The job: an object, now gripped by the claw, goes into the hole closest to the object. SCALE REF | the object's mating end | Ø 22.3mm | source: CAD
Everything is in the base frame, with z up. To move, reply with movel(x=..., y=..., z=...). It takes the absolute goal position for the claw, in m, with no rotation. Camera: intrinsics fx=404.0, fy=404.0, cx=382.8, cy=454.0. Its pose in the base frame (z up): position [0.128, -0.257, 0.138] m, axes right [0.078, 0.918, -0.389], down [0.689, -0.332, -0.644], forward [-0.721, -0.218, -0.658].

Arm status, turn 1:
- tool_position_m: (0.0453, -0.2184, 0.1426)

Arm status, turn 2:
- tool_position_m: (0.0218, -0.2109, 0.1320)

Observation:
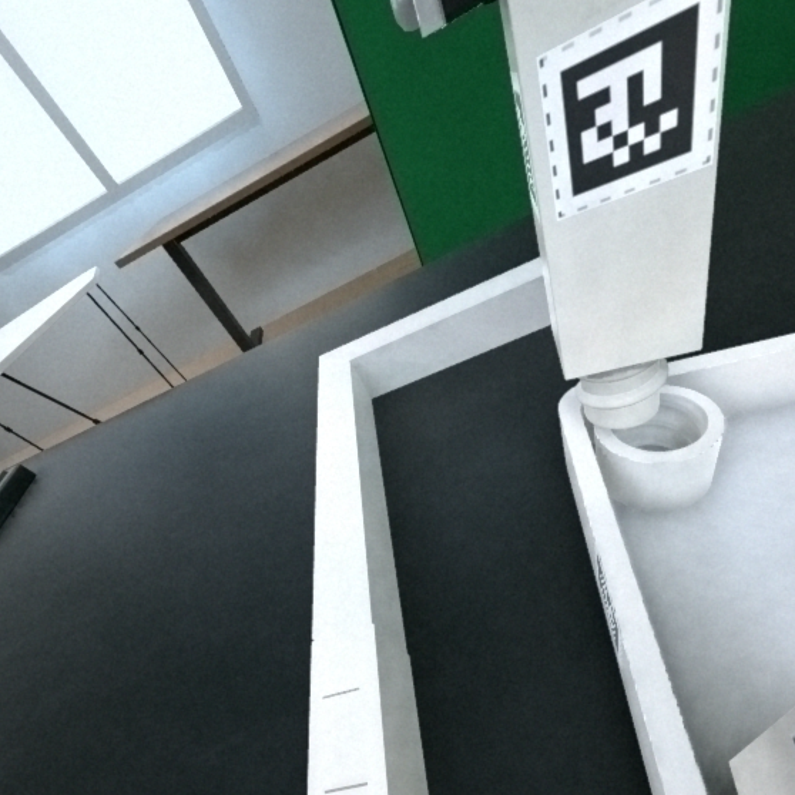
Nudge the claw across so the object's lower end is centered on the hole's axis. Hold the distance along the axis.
movel(x=0.0289, y=-0.2039, z=0.1320)
